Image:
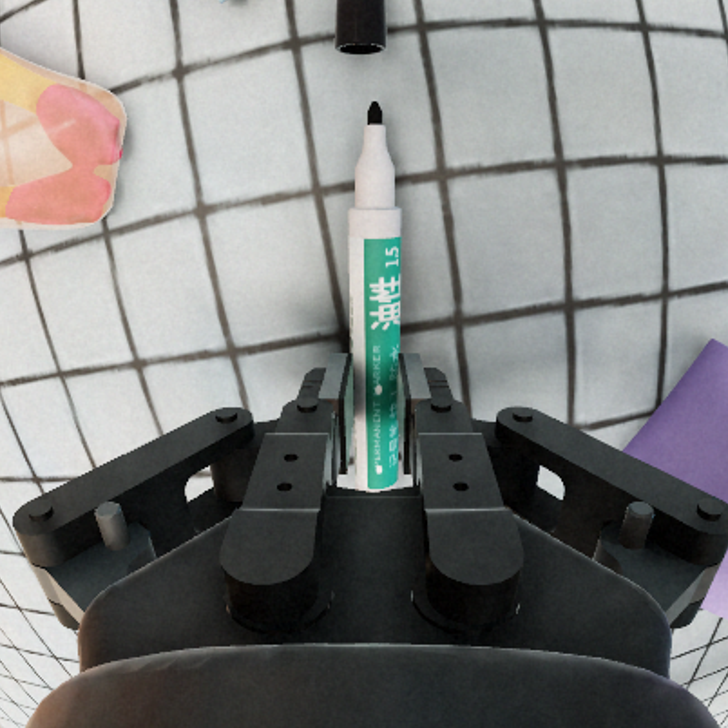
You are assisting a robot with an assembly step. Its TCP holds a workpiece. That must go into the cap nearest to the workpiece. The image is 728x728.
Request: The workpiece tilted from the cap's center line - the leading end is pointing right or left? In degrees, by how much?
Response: 0°

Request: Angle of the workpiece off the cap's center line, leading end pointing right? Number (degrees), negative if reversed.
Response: 0
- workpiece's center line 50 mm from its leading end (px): (375, 270)
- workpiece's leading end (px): (374, 101)
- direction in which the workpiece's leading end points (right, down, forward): [0.00, -0.96, -0.29]
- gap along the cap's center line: 16.1 mm
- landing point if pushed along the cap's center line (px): (374, 49)
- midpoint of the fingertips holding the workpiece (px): (375, 390)
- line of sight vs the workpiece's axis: 81°
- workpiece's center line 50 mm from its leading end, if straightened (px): (376, 270)
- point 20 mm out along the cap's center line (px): (360, 115)

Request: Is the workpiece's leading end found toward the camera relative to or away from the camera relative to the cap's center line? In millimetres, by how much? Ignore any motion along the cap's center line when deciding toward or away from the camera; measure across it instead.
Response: Hard to tell from this view: probably between 6.0 mm toward and 4.0 mm away. I'd look again from closer, or from another side.
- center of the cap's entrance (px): (360, 49)
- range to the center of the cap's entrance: 15.2 cm
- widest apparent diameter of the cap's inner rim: 41 px
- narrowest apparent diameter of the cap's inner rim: 10 px
